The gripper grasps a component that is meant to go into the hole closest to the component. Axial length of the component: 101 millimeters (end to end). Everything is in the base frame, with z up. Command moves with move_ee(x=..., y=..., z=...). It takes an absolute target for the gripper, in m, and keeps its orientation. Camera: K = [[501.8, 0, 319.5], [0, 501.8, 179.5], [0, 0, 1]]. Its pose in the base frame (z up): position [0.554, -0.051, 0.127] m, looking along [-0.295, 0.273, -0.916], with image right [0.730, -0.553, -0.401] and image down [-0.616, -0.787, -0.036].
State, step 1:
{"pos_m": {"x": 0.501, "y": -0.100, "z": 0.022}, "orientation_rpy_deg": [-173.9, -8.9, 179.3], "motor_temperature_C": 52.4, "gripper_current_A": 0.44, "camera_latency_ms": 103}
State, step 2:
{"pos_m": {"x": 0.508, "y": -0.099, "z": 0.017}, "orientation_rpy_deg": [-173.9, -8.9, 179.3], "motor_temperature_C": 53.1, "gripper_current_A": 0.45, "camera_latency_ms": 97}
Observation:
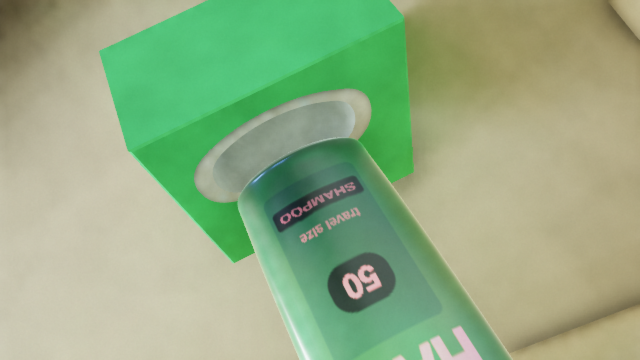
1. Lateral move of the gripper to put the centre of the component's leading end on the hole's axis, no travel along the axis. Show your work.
Now at {"x": 0.508, "y": -0.099, "z": 0.017}
Move by {"x": 0.002, "y": 0.001, "z": 0.004}
x: 0.508 + 0.002 = 0.510
y: -0.099 + 0.001 = -0.098
z: 0.017 + 0.004 = 0.021
=> move_ee(x=0.510, y=-0.098, z=0.021)
